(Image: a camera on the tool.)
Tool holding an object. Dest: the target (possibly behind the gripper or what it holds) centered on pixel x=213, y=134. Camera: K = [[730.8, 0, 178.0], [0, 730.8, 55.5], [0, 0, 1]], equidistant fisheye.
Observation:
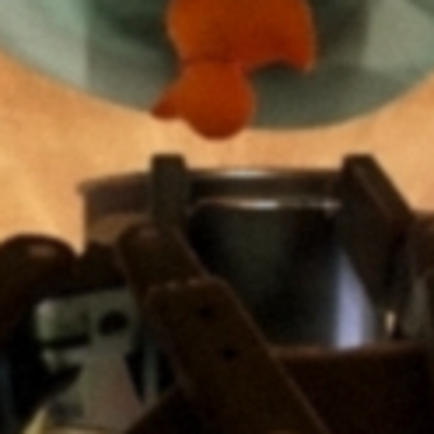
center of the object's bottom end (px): [234, 187]
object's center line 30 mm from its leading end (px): [235, 286]
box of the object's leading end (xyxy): [75, 164, 392, 202]
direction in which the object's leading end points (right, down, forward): [0.00, -0.96, 0.29]
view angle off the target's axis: 65°
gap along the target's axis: 1.32 cm
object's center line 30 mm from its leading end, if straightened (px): [225, 283]
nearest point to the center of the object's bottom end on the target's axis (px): [209, 174]
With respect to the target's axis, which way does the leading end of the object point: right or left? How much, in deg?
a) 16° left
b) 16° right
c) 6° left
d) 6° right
c
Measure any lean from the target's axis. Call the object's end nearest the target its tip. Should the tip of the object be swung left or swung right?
It should be swung right.
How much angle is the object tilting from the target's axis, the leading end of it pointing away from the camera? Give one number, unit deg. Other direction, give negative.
-14
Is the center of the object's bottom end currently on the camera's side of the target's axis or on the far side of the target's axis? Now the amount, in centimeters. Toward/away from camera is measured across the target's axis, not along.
Hard to tell from this view: somewhere between 0.40 cm to the far side and 1.50 cm to the far side. I'd look again from closer, or from another side.
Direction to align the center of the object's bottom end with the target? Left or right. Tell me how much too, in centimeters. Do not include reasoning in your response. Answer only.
left, 0.77 cm
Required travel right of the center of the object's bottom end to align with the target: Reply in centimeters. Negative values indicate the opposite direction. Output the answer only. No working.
-0.77
